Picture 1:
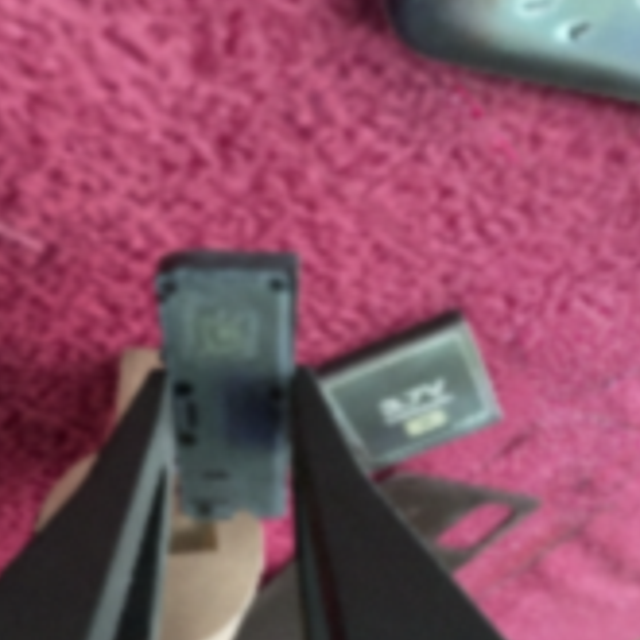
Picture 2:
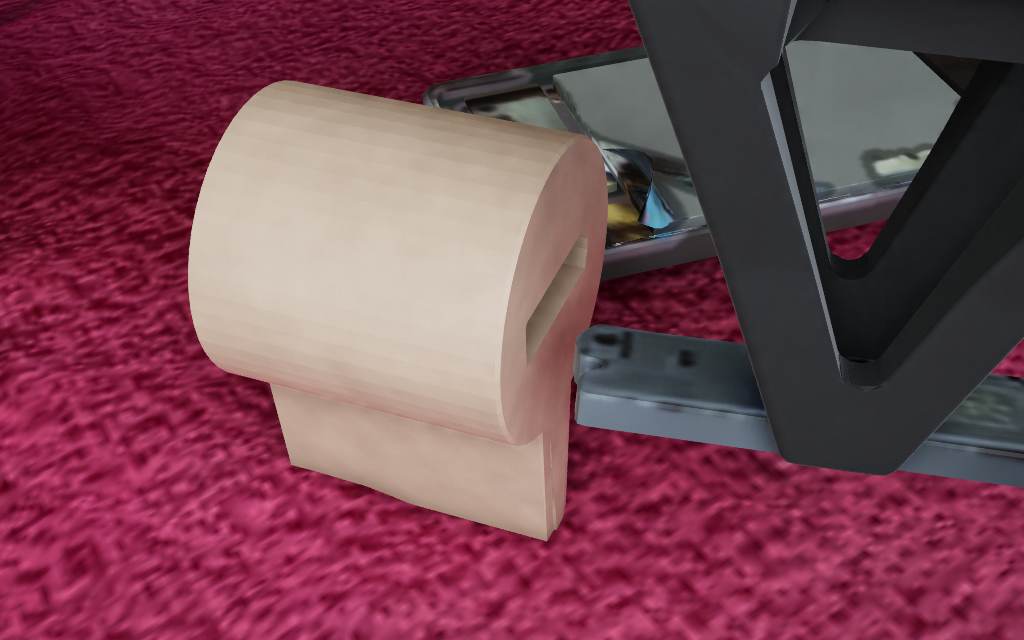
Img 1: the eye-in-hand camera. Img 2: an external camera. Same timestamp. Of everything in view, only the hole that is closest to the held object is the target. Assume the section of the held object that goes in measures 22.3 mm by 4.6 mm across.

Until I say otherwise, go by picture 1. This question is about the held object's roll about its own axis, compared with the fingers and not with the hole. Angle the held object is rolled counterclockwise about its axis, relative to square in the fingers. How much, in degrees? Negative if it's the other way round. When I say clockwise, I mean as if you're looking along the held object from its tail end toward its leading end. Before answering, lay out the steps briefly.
Across its leading end, its midline runs from [188, 511] to [280, 513]
Square in the fingers, that would run from [188, 514] to [280, 509]
So it's rolled about 5° clockwise
Answer: -5

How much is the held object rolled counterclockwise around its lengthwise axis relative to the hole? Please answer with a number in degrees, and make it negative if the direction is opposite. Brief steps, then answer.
Across its leading end, its midline runs from [188, 511] to [280, 513]
Matched to the hole, that would run from [188, 521] to [280, 503]
So it's rolled about 14° clockwise
Answer: -14

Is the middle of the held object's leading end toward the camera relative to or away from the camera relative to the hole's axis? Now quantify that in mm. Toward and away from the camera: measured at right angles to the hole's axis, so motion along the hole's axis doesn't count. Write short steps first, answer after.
Picture 1: leading end at [234, 512], hole at [152, 536]
Picture 2: leading end at [571, 369], hole at [558, 292]
Let g be the gap along the axis, d the offset away from picture 1's camera, and s the offset to the right in picture 1
s ≈ 13.7 mm
In picture 1 it looks 8.0 mm out along the axis: 0.49 g + 0.87 d - 0.07 s = 8.0
In picture 2 it looks 4.0 mm out along the axis: 0.96 g + 0.08 d - 0.26 s = 4.0
Solving: g = 7.4 mm, d = 6.1 mm
Answer: Away, 6.1 mm

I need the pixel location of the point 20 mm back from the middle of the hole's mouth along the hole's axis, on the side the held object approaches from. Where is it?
[170, 479]

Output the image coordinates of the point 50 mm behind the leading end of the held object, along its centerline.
[227, 334]

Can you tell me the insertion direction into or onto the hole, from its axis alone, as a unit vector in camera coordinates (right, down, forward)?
[-0.29, 0.77, 0.57]

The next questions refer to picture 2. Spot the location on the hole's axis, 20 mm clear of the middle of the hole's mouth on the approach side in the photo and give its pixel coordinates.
[693, 322]

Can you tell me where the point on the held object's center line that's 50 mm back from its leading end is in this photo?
[948, 418]

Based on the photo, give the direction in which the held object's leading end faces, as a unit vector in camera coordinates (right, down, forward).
[-0.99, -0.13, 0.08]

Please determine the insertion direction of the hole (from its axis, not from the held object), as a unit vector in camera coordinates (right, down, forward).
[-0.93, -0.21, 0.30]

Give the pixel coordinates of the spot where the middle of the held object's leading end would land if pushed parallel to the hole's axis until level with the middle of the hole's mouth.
[520, 357]

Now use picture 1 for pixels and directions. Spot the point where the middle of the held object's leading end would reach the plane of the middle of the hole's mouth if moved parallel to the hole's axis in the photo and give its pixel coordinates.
[226, 531]
